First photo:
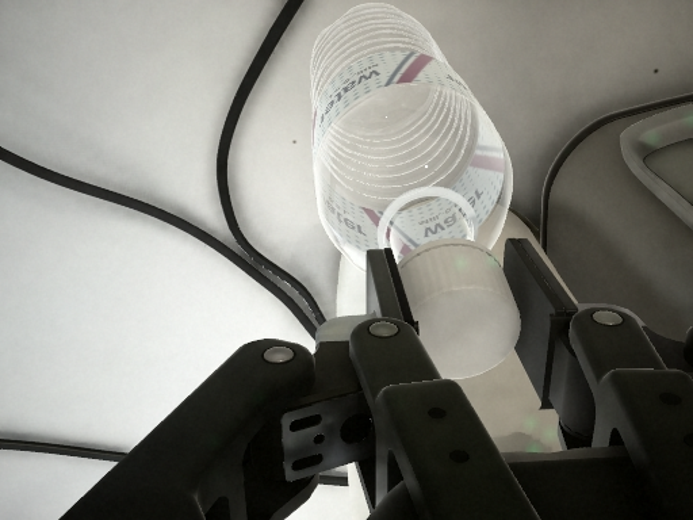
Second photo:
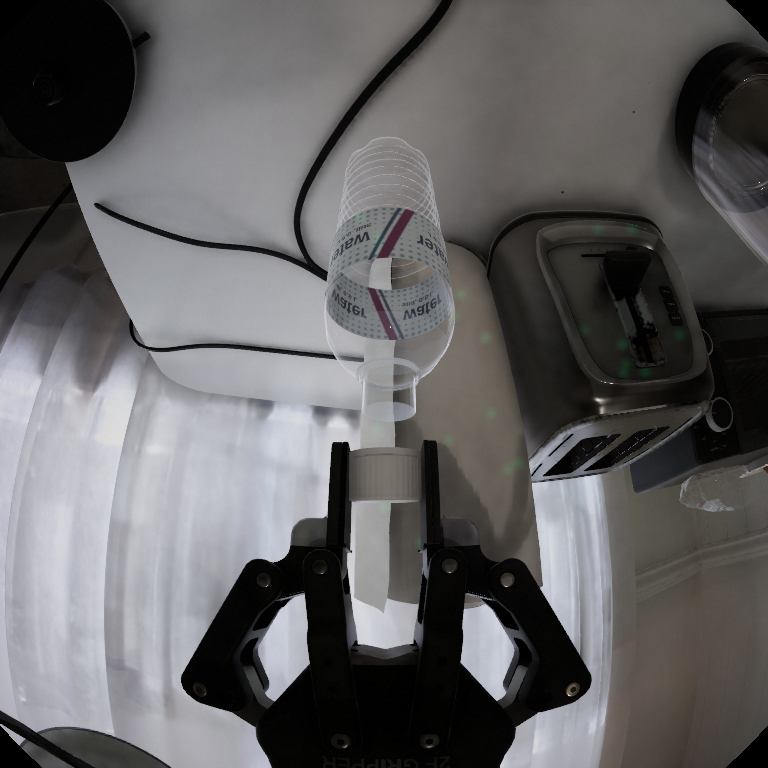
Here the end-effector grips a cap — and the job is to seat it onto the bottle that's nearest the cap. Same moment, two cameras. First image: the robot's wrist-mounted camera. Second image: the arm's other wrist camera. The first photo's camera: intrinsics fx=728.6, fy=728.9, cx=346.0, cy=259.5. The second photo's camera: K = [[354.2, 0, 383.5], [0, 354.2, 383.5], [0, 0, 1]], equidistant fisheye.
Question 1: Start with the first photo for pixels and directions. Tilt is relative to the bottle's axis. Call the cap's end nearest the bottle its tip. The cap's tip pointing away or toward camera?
toward

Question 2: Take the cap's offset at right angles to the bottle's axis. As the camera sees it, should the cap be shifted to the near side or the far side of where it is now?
the far side

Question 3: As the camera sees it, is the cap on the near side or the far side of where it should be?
the near side
